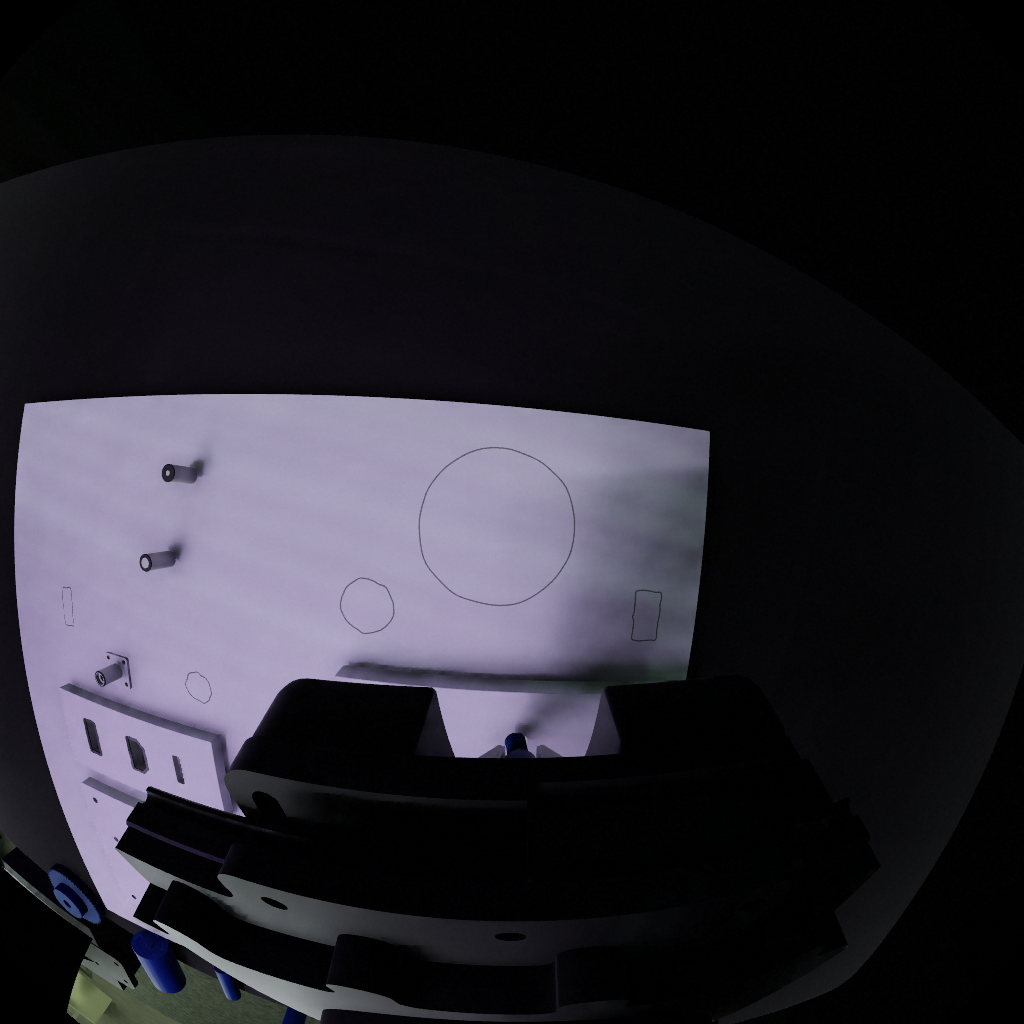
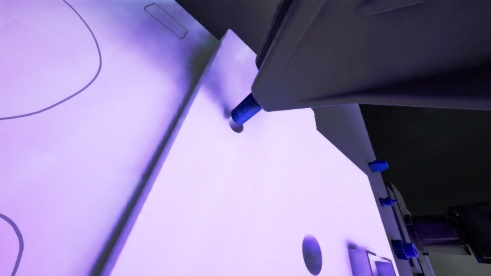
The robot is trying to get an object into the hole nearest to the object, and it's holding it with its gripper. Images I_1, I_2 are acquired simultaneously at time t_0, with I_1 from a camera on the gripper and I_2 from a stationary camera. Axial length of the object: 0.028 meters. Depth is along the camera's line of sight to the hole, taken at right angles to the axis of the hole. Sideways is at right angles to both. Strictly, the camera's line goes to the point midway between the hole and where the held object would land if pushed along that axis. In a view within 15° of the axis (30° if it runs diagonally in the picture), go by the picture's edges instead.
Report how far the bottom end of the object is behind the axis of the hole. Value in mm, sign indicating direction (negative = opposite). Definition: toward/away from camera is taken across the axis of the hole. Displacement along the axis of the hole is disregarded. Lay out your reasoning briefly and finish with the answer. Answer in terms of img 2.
Img 2: leading end at [237, 117], hole at [236, 124]
Img 1: leading end at [515, 741], hole at [516, 742]
Let g be the gap along the axis, d the offset away from img 2's camera, and s the offset downward in img 2
s ≈ -2.3 mm
In img 2 it looks 2.3 mm out along the axis: 0.76 g + 0.66 d + 0.01 s = 2.3
In img 1 it looks -0.2 mm across the axis (right is positive): 0.74 d - 0.68 s = -0.2
Solving: g = 5.1 mm, d = -2.4 mm
Answer: -2.4
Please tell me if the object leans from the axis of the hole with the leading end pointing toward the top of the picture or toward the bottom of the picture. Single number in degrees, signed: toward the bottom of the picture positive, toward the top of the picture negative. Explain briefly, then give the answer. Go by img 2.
Leading end at [237, 117]
10 mm back along its center line: [251, 105]
If it were straight, that would be at [252, 106]
The difference has a component of 1.4 px toward the top of the picture
At about 2.41 px/mm, that's 1.4 / 2.41 = 0.6 mm
Its back end leans asin(0.6 / 10) = 3° that way, so its leading end points toward the bottom of the picture
Answer: 3
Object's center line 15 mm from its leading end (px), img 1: [518, 757]
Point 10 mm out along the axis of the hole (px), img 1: [518, 754]
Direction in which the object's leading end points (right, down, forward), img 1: [-0.07, 0.07, 1.00]
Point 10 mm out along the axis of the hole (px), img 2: [249, 114]
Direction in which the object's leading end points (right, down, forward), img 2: [-0.59, 0.40, 0.69]
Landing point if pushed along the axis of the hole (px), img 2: [230, 122]
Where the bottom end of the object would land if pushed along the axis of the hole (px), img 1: [514, 735]
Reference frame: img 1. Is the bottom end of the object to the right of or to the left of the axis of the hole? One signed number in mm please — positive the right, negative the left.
-0.2
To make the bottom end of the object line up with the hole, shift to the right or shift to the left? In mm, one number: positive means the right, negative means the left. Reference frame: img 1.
0.2
